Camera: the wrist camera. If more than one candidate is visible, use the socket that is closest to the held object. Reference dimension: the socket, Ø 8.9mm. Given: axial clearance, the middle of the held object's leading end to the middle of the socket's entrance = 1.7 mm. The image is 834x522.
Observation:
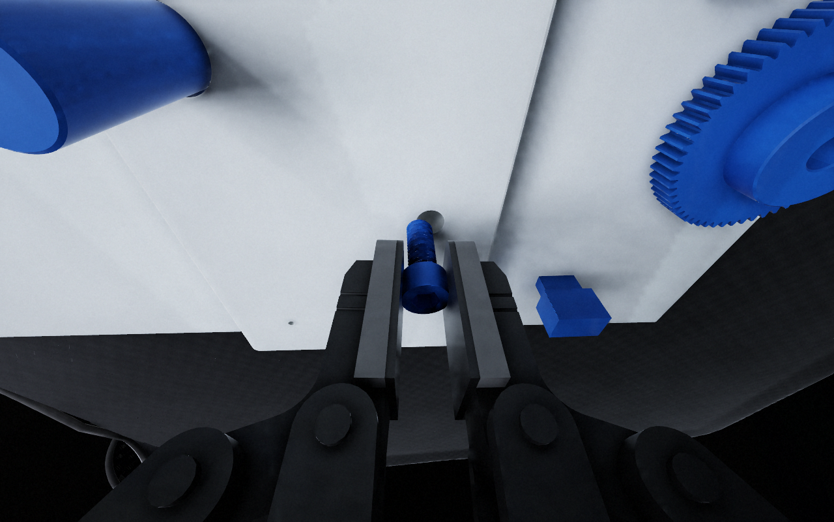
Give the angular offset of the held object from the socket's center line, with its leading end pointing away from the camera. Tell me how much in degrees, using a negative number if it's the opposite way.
-5

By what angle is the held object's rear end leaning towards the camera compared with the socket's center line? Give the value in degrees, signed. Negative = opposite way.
-5

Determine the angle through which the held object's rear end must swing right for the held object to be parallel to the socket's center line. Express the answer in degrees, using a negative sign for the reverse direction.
0

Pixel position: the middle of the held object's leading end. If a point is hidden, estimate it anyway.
(419, 228)

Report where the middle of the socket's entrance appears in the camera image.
(430, 222)

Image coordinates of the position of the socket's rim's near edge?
(429, 210)

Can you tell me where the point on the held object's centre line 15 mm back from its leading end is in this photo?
(422, 262)

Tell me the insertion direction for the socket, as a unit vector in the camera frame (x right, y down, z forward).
[-0.04, -0.67, 0.74]

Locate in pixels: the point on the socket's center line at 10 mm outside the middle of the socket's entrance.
(432, 241)

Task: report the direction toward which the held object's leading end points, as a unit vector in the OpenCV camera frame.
[-0.05, -0.73, 0.69]

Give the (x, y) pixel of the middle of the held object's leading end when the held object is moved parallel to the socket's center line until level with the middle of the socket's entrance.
(419, 225)
